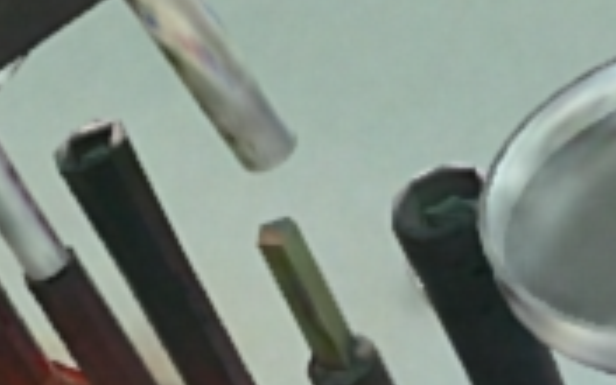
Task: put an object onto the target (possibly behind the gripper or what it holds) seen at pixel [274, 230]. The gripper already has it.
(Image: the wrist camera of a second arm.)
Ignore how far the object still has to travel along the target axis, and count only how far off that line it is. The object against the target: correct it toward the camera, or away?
toward the camera
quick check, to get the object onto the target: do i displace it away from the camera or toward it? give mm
toward the camera, 4.0 mm
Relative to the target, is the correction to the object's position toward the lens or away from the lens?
Toward the lens
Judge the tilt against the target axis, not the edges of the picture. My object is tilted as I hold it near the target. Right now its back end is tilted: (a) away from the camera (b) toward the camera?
b
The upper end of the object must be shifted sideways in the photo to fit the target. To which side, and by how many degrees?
Right, 6°
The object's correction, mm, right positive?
-6.1 mm
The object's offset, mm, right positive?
6.1 mm
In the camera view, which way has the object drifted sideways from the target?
To the right
